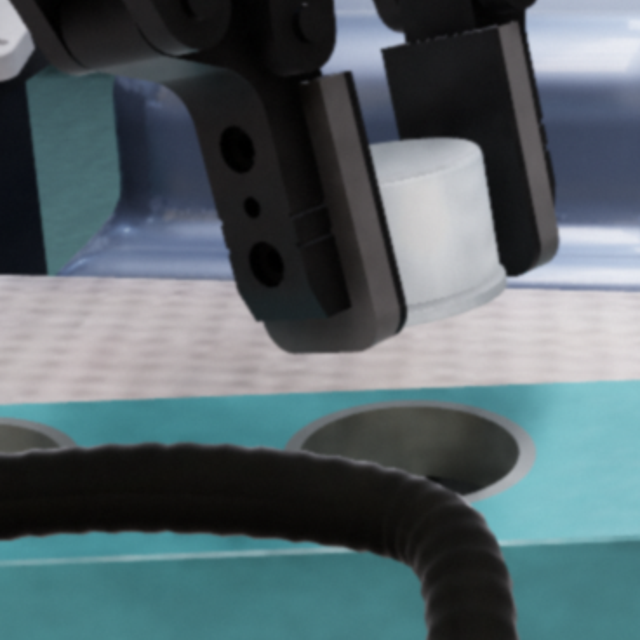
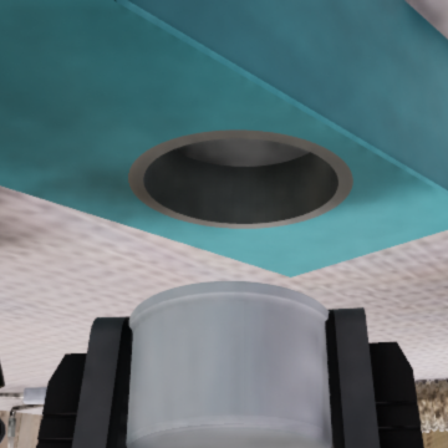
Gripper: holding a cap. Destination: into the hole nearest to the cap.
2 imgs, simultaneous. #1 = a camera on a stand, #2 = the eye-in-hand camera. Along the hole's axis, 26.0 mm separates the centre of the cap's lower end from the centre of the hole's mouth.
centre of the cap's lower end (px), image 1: [395, 300]
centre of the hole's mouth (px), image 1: [408, 452]
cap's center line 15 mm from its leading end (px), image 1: [380, 203]
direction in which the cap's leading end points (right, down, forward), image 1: [0.16, 0.94, 0.29]
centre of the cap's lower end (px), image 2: [232, 326]
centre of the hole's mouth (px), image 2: [242, 187]
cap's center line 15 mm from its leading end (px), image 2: [231, 412]
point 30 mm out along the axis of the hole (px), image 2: [242, 349]
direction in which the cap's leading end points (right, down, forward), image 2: [-0.03, -0.90, 0.44]
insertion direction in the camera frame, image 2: [-0.02, -0.96, 0.28]
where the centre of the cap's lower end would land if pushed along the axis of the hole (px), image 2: [233, 186]
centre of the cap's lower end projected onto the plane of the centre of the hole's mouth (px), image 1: [400, 454]
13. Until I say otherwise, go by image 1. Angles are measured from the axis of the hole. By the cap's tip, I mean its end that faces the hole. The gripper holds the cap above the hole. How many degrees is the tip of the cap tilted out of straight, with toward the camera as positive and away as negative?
+7°
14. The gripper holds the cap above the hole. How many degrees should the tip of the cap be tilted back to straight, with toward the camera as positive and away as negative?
-7°
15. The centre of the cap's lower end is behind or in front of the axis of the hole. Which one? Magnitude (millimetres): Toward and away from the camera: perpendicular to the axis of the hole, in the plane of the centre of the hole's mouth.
1 mm in front
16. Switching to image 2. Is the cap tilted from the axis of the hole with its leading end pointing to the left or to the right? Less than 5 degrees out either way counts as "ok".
ok
